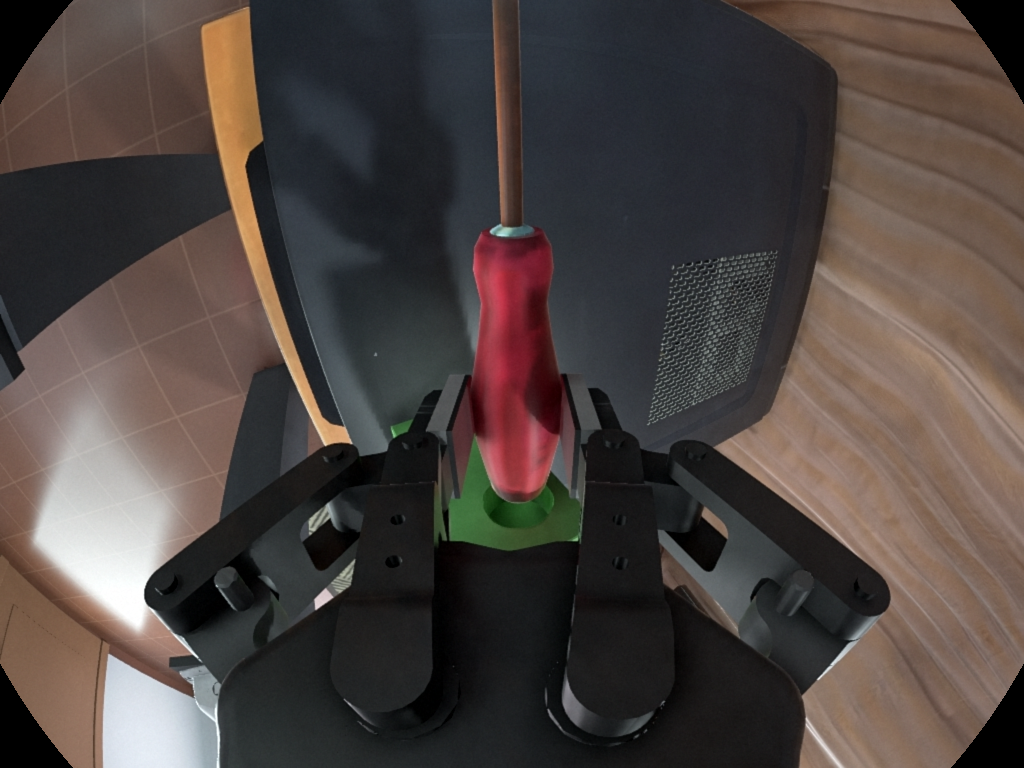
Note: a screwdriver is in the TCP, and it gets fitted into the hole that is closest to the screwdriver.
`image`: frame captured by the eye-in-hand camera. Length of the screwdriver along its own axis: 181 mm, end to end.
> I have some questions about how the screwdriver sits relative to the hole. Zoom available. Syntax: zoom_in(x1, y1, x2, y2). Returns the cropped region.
zoom_in(310, 270, 660, 620)
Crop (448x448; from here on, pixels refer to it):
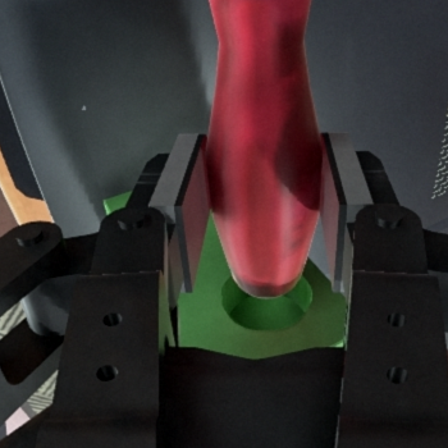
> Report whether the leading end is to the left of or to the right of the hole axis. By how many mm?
0.5 mm right
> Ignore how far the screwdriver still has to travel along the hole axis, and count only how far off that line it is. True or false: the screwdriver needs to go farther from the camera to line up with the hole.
False
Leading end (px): [267, 280]
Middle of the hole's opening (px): [266, 294]
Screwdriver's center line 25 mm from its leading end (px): [265, 222]
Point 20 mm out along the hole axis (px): [264, 249]
